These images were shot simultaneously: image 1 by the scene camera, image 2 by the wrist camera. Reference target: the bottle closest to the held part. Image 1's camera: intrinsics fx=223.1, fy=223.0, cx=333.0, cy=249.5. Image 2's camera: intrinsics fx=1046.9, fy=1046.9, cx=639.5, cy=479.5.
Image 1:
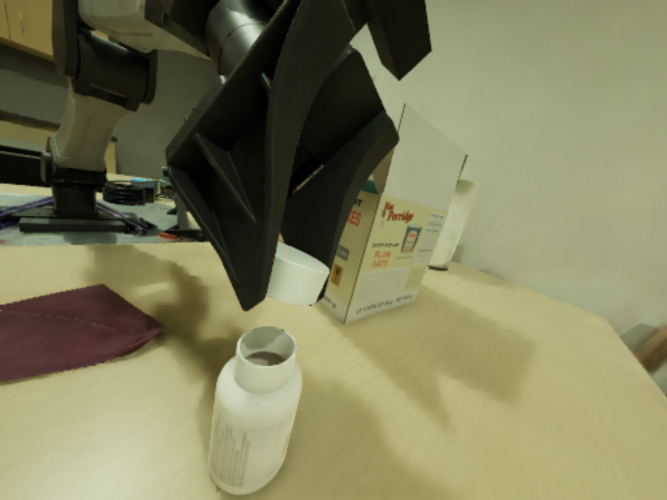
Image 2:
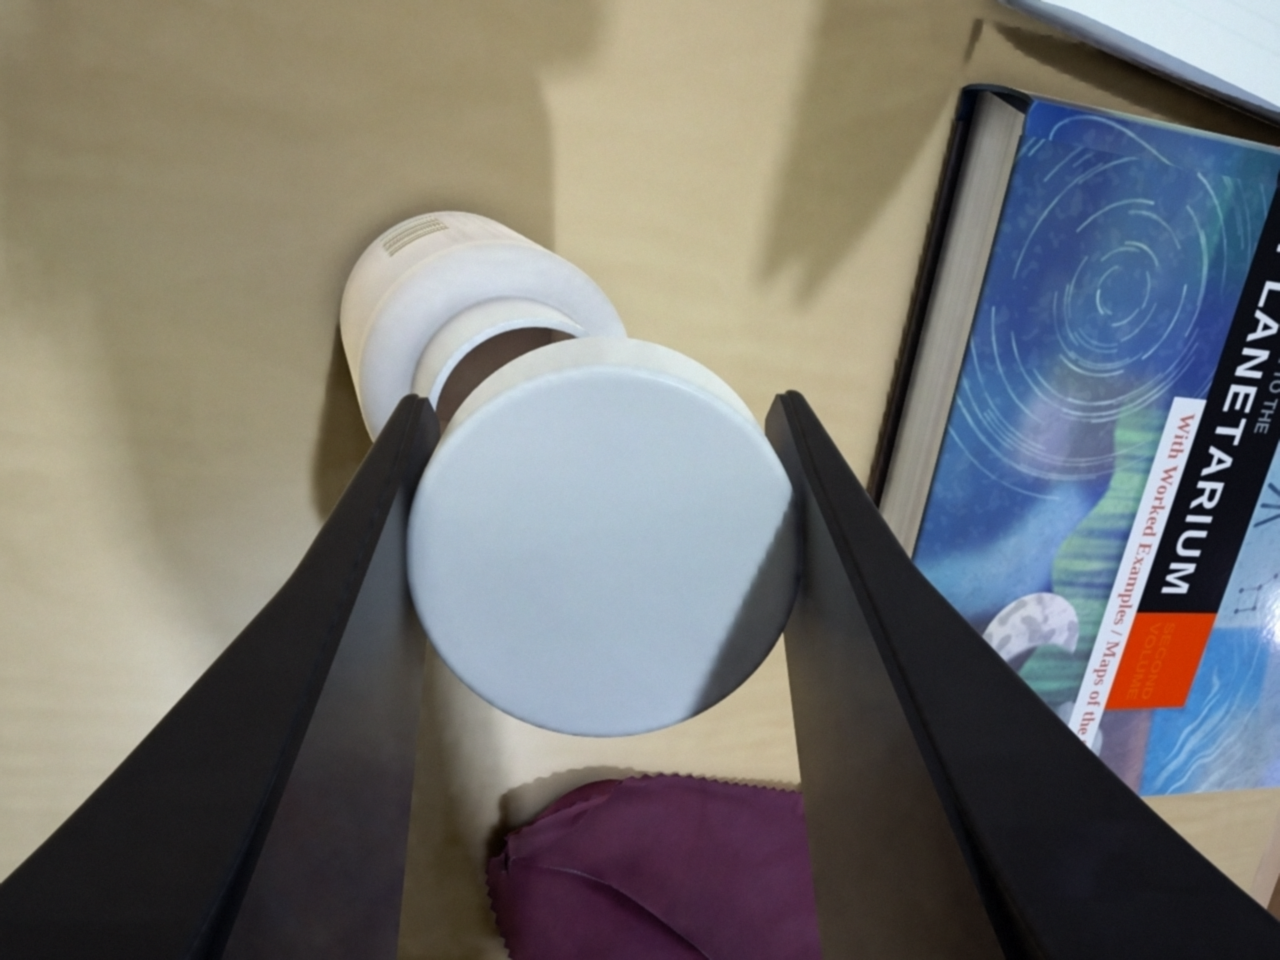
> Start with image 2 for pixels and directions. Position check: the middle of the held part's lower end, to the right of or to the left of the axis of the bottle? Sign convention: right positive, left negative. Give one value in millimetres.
0.5
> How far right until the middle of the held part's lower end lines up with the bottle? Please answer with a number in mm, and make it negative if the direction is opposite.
-0.5
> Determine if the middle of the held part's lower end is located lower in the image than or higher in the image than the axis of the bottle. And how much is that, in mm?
0.1 mm lower
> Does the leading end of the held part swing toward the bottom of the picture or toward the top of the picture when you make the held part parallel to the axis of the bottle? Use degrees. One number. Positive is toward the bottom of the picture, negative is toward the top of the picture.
-3.4
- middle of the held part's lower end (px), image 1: (278, 284)
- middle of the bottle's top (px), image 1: (268, 344)
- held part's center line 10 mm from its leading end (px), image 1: (285, 267)
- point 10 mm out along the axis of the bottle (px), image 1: (270, 330)
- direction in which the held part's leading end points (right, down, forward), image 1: [-0.42, 0.90, 0.07]
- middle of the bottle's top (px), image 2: (532, 423)
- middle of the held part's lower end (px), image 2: (604, 510)
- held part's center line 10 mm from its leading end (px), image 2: (605, 537)
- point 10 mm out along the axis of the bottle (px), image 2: (546, 441)
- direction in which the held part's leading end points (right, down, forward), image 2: [-0.04, -0.29, 0.96]
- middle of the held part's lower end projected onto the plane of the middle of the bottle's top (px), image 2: (535, 423)
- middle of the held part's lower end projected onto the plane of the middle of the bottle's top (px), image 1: (267, 344)
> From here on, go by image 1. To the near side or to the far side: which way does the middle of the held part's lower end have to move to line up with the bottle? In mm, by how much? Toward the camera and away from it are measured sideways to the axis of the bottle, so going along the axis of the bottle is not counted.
0.3 mm to the far side
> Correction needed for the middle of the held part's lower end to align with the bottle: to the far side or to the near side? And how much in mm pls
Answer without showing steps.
0.3 mm to the far side
